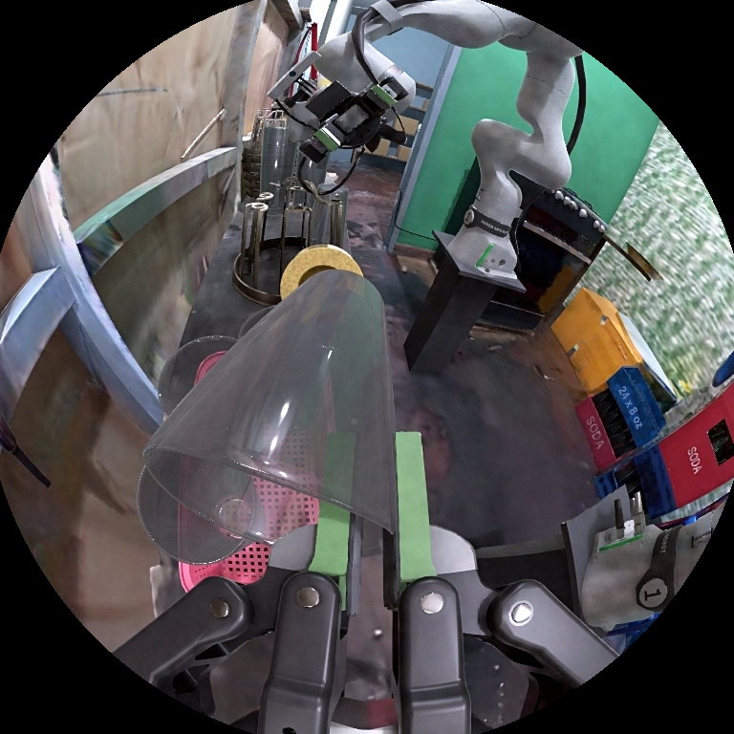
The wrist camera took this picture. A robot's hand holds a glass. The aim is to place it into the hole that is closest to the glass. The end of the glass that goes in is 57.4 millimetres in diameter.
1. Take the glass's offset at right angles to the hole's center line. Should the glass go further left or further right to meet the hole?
left
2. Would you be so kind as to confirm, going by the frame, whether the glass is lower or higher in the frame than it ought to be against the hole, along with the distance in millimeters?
Higher, 24.8 mm
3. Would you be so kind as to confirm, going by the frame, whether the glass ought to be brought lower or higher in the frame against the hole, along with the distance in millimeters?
Lower, 24.8 mm
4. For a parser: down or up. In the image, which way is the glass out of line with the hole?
up
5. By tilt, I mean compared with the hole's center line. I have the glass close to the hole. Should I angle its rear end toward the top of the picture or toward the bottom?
Top
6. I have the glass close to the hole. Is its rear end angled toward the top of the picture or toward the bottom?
Bottom
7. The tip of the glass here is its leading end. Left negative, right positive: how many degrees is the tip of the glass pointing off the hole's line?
15°
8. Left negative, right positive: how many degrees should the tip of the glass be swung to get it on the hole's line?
-15°
